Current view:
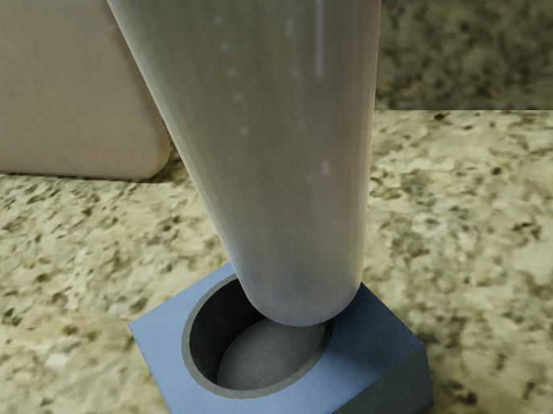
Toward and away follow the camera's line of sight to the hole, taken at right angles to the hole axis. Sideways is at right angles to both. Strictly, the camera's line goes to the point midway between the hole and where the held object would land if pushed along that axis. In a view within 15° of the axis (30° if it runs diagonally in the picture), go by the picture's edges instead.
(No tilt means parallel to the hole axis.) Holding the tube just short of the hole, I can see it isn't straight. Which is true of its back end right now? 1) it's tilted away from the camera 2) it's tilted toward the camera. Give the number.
2
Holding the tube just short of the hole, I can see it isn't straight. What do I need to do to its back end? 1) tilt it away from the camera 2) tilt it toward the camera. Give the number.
1
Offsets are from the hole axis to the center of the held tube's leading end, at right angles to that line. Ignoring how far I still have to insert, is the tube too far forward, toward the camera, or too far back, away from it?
It's too far back.
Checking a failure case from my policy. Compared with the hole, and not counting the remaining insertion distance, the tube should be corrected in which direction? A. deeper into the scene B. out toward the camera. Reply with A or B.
B
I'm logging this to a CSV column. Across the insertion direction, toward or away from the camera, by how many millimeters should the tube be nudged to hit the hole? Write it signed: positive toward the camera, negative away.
4.0
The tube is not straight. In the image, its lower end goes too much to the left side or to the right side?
left
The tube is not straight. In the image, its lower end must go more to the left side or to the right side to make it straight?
right
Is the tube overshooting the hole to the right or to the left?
right
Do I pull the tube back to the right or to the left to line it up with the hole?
left
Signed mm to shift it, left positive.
18.1 mm
